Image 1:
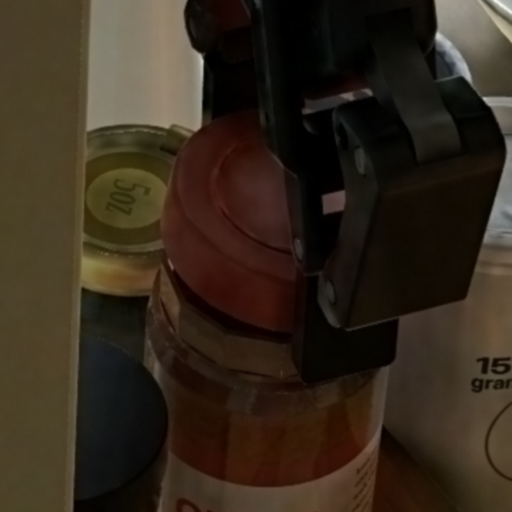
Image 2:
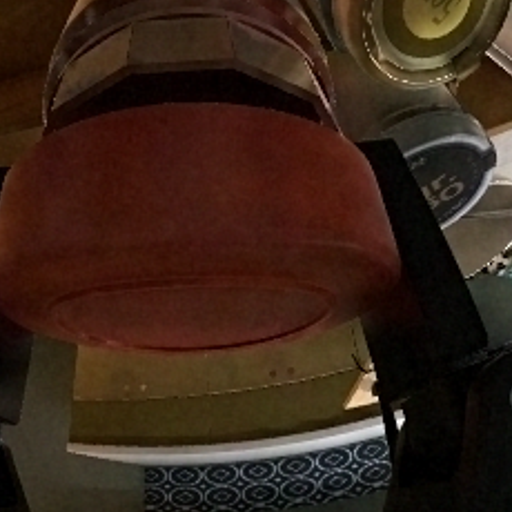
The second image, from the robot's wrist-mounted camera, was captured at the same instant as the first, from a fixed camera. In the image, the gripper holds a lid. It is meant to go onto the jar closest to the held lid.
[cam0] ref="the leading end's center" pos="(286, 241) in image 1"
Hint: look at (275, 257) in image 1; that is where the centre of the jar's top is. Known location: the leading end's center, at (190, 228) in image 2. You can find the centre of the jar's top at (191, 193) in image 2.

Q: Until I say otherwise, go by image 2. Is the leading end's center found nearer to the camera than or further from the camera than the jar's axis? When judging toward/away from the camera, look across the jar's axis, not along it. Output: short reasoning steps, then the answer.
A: Image 2: leading end at (190, 228), jar at (191, 193)
Image 1: leading end at (286, 241), jar at (275, 257)
Let g be the gap along the axis, d the offset away from image 2's camera, and s the offset to the right in image 2
s ≈ -0.4 mm
In image 2 it looks 5.3 mm out along the axis: 0.77 g + 0.63 d = 5.3
In image 1 it looks 2.2 mm across the axis (right is positive): 0.94 d - 0.35 s = 2.2
Solving: g = 5.1 mm, d = 2.2 mm
Final answer: Further
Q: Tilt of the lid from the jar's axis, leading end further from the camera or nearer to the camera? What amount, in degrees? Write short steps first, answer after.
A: If it were straight, the lid would be seen about 55° from end-on
It's seen about 64° from end-on
Its back end leans 64 - 55 = 9° further from the camera, so its leading end points nearer to the camera
Final answer: Nearer, 9 degrees
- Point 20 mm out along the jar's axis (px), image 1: (280, 194)
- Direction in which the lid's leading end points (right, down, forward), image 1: [-0.18, 0.69, 0.70]
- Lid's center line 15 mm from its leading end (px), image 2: (194, 326)
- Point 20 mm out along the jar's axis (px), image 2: (196, 315)
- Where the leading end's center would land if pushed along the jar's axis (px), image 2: (189, 202)
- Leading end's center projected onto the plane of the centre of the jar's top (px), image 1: (285, 257)
